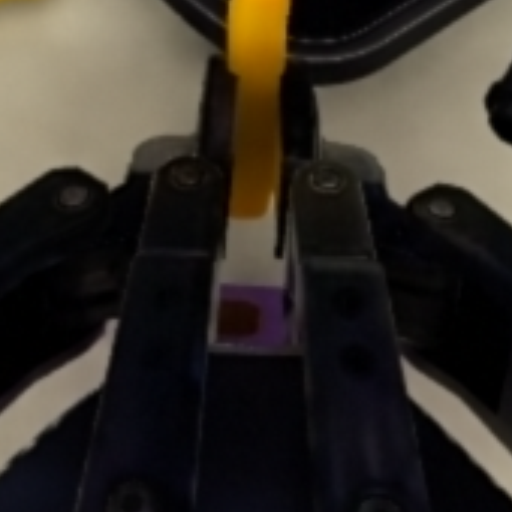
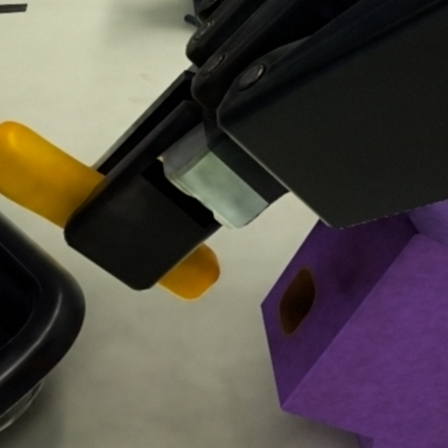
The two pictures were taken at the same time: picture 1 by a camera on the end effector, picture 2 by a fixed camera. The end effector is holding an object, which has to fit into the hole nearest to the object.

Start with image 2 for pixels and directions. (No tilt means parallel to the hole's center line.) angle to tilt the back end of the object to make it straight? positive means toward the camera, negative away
-7°
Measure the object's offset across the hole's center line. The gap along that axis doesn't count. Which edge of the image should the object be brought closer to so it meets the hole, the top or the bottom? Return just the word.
top
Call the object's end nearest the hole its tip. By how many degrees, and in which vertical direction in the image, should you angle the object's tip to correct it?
10° up
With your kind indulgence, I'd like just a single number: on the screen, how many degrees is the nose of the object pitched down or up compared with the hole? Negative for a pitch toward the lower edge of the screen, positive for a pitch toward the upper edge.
-10°
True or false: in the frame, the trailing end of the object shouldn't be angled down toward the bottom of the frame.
False
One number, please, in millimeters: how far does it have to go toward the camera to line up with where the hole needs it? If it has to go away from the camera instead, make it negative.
+4.1 mm
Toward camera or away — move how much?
4.1 mm toward the camera.
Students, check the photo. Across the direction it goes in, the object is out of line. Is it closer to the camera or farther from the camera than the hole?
Farther
